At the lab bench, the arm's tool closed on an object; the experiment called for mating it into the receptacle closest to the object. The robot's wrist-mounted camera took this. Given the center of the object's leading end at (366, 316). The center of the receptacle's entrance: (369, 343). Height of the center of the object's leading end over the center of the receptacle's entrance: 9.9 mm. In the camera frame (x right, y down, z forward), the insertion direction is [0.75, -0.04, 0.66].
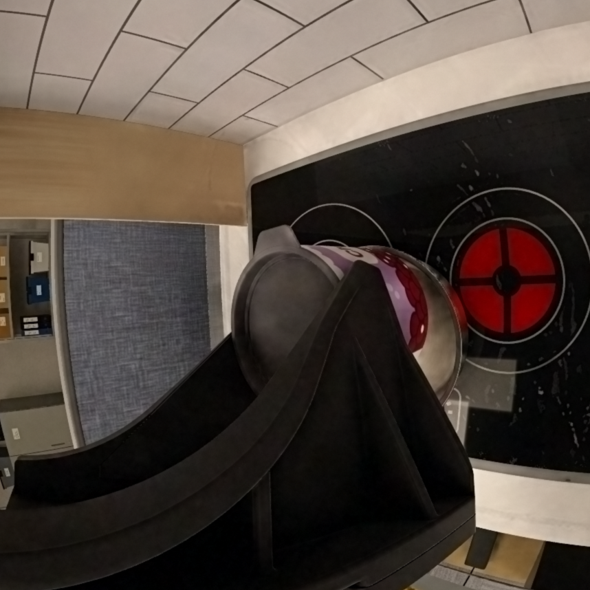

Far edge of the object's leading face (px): (318, 330)
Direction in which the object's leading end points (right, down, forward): [0.75, -0.04, 0.66]
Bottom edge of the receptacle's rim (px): (390, 430)
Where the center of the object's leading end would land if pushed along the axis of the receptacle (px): (377, 313)
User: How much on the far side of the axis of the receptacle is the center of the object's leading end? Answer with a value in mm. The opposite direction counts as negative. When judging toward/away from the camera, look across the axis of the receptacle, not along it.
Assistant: -9
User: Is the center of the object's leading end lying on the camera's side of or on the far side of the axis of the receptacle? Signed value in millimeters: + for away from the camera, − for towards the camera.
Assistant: -9
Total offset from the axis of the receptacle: 16 mm
